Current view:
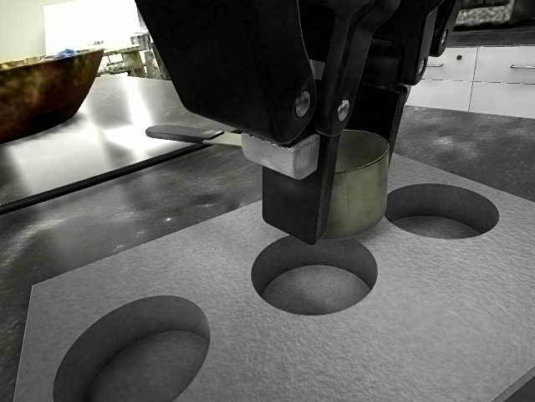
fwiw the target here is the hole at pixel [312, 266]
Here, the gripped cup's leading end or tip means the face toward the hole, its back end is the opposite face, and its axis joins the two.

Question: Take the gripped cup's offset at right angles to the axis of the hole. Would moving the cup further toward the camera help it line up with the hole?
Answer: Yes
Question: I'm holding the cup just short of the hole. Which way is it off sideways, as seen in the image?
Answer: Right.
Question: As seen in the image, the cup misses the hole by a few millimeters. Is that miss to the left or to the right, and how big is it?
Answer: To the right, 8.3 mm
